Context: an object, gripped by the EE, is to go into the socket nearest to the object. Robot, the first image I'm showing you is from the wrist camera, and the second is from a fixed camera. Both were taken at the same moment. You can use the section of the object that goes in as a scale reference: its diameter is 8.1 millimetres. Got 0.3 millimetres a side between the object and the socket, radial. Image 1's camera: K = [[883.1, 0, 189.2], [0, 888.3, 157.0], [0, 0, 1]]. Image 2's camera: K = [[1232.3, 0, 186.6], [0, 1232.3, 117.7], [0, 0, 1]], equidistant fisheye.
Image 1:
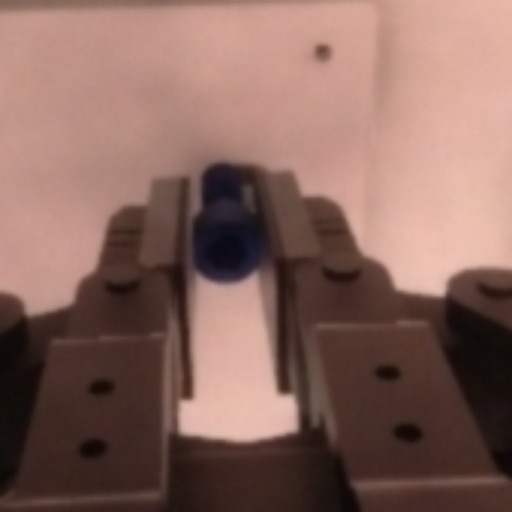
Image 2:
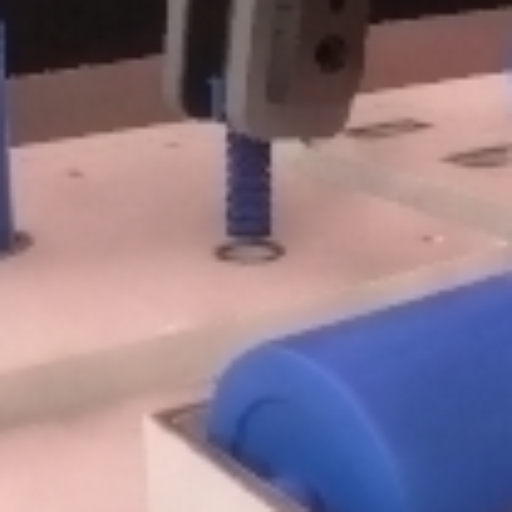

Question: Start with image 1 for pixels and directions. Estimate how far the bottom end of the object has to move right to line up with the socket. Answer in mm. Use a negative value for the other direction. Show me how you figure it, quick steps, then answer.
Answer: Leading end at [221, 179], socket at [246, 190]
Gap along the axis ≈ 1.2 mm
Pushed straight in, it lands at [220, 176]
Its miss has a component of 24.5 px left
Scale that way ≈ 4.93 px/mm
Offset = 24.5 / 4.93 = 5.0 mm
=> 5.0
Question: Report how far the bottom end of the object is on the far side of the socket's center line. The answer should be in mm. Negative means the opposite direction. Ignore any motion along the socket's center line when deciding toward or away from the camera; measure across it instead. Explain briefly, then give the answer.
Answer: Image 1: leading end at [221, 179], socket at [246, 190]
Image 2: leading end at [248, 233], socket at [249, 251]
Let g be the gap along the axis, d the offset away from image 1's camera, and s the offset to the right in image 1
s ≈ -5.0 mm
In image 1 it looks -2.9 mm out along the axis: 0.5 g + 0.87 d + 0.02 s = -2.9
In image 2 it looks 3.1 mm out along the axis: 0.95 g - 0.19 d - 0.24 s = 3.1
Solving: g = 1.2 mm, d = -3.9 mm
=> -3.9
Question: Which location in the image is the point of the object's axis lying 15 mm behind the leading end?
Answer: [223, 216]
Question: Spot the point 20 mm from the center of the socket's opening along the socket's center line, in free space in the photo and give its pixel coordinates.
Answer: [253, 244]
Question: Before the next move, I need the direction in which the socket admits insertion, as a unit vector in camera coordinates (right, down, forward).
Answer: [0.00, -0.46, 0.89]
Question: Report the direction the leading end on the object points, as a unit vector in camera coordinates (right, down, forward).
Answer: [0.00, -0.44, 0.90]
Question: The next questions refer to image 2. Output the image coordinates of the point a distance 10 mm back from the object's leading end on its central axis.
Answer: [248, 177]
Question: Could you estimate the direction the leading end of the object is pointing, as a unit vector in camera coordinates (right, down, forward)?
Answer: [0.01, 0.98, 0.19]
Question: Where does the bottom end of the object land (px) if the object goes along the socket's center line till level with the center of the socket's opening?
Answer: [248, 240]
